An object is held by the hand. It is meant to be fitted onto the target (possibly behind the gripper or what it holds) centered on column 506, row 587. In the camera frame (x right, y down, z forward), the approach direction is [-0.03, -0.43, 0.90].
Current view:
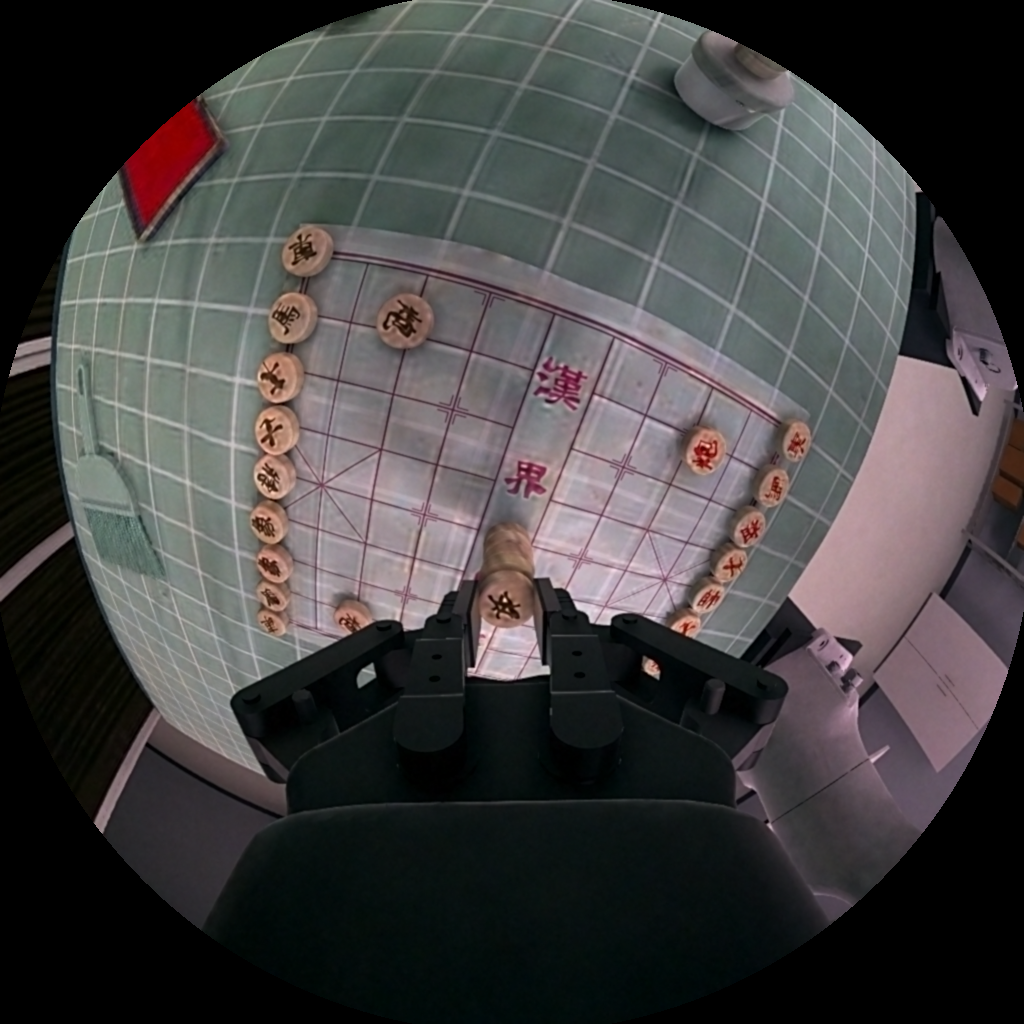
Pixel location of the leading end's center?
(506, 593)

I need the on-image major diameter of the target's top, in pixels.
56 px

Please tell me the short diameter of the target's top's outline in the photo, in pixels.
44 px

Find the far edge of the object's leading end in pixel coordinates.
(507, 616)

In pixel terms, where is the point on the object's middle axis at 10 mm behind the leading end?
(507, 606)

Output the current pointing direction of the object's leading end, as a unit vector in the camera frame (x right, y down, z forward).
[-0.03, -0.31, 0.95]

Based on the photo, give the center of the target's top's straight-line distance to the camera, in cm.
16.0 cm

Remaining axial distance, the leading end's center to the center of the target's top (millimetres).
2.1 mm

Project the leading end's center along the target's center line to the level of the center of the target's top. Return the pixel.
(506, 590)

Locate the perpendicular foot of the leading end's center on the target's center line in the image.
(506, 590)

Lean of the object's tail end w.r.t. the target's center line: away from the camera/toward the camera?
toward

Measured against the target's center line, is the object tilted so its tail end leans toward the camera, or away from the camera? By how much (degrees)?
toward, 8°

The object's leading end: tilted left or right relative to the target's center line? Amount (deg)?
0°

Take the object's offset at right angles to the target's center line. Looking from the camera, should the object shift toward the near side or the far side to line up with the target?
Near side

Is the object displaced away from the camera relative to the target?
Yes
